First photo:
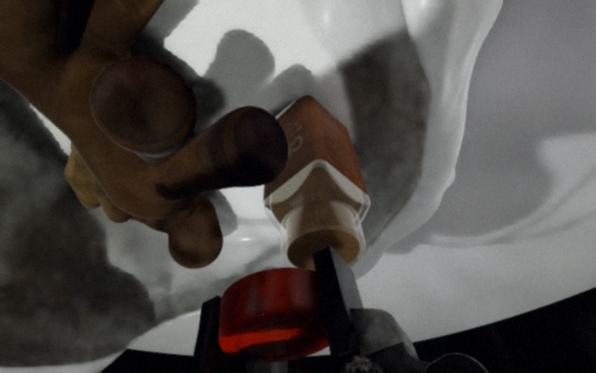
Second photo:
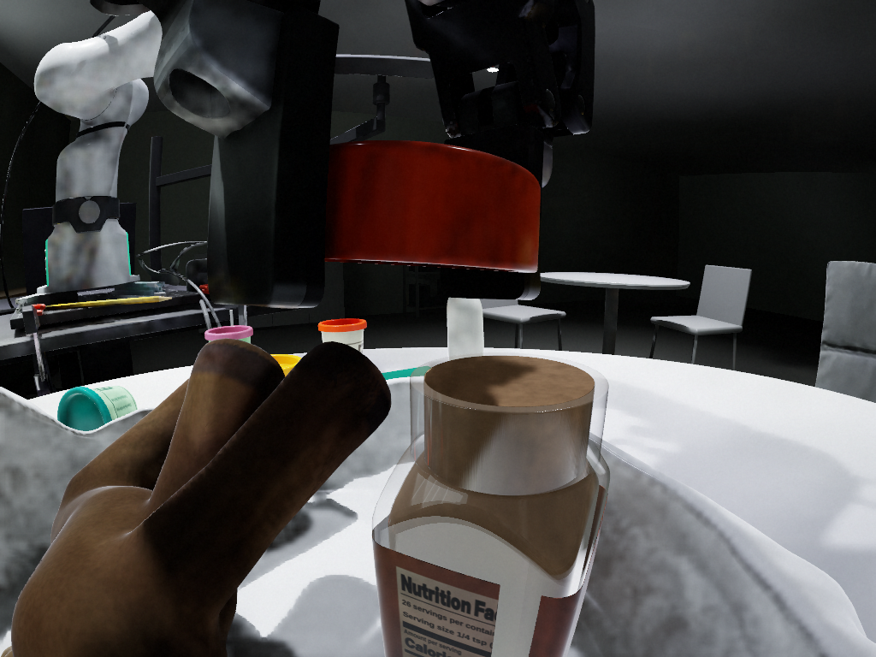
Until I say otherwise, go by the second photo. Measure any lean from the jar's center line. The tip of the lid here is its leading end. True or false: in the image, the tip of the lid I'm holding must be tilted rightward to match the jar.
True
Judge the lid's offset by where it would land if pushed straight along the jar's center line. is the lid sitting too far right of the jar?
no
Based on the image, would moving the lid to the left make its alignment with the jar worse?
Yes
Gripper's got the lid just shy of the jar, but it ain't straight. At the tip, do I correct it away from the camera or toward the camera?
Away
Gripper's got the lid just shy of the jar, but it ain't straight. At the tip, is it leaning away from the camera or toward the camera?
Toward
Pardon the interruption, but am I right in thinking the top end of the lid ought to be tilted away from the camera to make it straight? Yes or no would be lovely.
No
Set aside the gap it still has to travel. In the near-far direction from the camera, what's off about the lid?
It's too near the camera.
